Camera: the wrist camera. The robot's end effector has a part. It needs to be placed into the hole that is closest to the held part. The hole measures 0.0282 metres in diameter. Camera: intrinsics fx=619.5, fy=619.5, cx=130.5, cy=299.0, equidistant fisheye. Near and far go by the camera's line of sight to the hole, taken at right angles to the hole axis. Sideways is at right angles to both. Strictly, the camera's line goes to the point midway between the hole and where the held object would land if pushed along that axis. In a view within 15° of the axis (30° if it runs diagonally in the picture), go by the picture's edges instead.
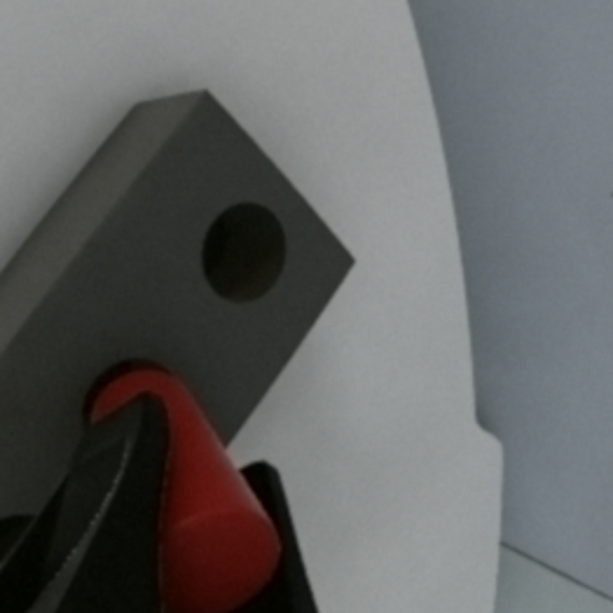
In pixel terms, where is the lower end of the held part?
(142, 416)
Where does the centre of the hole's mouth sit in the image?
(131, 408)
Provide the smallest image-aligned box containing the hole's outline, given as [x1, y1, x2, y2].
[81, 357, 178, 456]
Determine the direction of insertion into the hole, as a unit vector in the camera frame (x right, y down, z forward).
[-0.40, -0.20, 0.89]
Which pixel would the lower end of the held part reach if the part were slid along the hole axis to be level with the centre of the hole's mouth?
(133, 409)
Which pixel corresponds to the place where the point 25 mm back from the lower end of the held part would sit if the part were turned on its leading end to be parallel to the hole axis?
(188, 456)
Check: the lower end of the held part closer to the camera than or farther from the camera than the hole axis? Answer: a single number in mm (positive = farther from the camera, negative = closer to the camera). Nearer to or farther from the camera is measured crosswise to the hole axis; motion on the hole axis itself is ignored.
0.5
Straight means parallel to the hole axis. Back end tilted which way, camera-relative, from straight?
Toward the camera.
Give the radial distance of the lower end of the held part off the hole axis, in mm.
0.5
